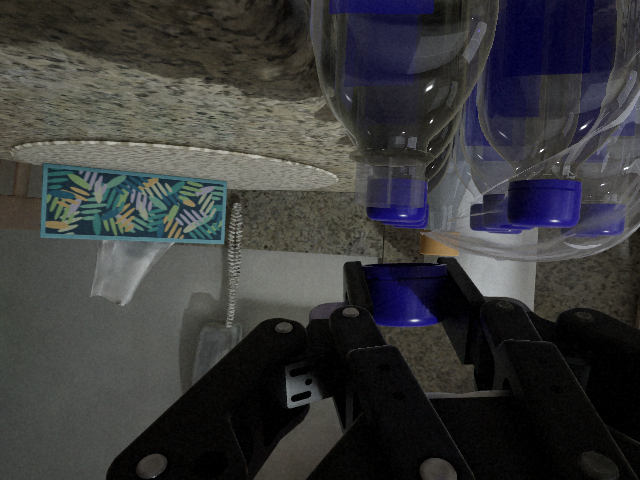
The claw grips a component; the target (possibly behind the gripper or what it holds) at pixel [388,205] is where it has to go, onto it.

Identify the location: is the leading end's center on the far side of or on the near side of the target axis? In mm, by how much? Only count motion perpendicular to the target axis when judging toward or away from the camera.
Hard to tell from this view: probably between 17 mm to the near side and 5 mm to the far side. I'd look again from closer, or from another side.

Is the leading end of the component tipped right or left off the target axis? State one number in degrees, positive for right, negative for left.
-4

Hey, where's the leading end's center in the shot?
[402, 264]

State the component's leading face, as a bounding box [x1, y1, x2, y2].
[359, 262, 447, 267]

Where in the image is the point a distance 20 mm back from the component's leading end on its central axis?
[403, 321]

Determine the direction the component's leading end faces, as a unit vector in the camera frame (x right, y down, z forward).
[-0.02, -1.00, 0.01]

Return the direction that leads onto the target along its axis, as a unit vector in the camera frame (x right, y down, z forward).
[0.05, -1.00, -0.01]

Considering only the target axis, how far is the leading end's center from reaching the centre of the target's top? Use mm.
21 mm

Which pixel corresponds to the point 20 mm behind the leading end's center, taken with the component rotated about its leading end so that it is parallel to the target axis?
[399, 320]

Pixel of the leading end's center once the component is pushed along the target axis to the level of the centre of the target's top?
[405, 204]
